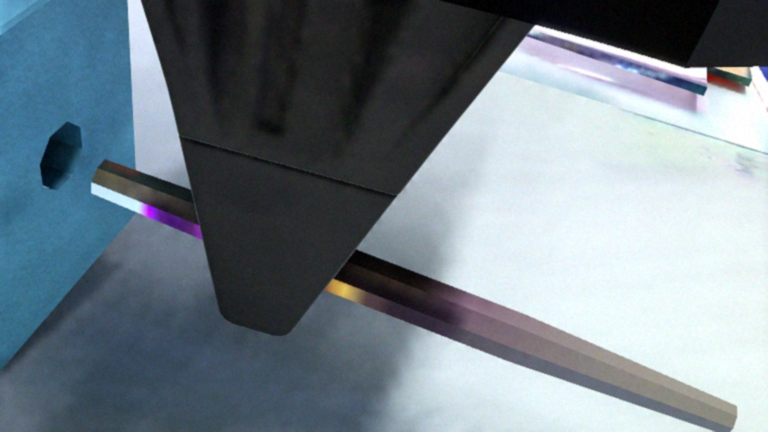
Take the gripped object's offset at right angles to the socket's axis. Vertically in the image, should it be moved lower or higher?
Higher
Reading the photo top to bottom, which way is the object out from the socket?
Toward the bottom
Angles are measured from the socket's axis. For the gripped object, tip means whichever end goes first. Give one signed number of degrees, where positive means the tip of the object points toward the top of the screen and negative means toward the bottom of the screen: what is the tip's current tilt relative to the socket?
2
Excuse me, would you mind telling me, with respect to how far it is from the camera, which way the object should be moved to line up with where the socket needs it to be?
Nearer the camera
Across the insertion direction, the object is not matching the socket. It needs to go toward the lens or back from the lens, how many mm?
Toward the lens, 1.5 mm.
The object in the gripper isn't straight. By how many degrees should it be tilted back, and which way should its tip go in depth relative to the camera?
5°, tip away from the camera
